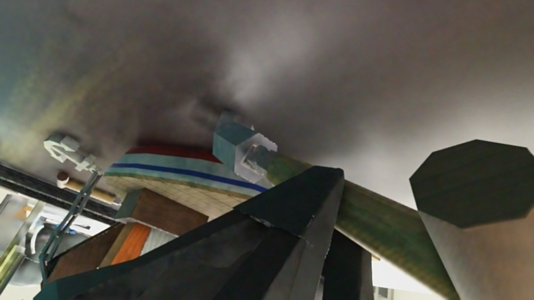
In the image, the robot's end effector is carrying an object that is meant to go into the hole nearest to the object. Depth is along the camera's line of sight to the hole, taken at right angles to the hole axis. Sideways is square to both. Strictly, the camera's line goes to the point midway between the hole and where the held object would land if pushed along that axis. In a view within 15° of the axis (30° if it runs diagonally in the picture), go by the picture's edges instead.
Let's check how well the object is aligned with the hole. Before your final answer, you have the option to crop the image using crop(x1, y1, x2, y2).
crop(200, 120, 300, 220)
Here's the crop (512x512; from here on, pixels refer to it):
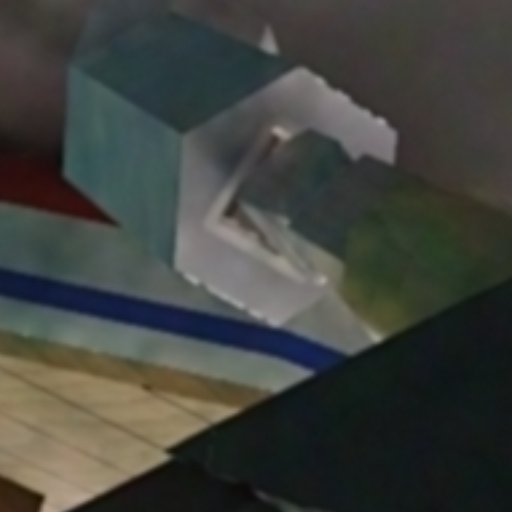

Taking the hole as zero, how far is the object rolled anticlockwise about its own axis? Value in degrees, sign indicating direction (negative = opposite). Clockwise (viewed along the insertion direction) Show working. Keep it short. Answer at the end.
Across its leading end, its midline runs from (253, 218) to (315, 160)
Matched to the hole, that would run from (262, 226) to (306, 152)
So it's rolled about 18° clockwise
So: -18

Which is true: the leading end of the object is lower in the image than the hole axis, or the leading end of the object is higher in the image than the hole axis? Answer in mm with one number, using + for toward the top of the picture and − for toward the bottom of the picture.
0.6

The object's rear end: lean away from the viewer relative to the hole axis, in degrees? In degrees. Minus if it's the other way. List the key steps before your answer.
Leading end at (284, 189)
30 mm back along its center line: (442, 275)
If it were straight, that would be at (433, 280)
The difference has a component of 4.6 px away from the viewer
At about 10.24 px/mm, that's 4.6 / 10.24 = 0.4 mm
Its rear end leans asin(0.4 / 30) = 1° that way, so its leading end points toward the viewer
So: 1

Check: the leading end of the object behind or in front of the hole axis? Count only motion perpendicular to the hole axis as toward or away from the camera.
In front

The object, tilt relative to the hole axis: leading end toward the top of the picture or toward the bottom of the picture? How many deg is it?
Down, 1 degree
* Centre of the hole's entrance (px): (288, 198)
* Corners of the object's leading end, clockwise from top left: (228, 188), (291, 129), (338, 190), (277, 248)
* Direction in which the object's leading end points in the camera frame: [-0.46, -0.21, 0.86]
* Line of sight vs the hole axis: 28 degrees
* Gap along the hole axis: 2.9 mm
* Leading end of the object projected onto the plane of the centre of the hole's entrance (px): (272, 182)
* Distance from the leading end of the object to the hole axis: 2.6 mm
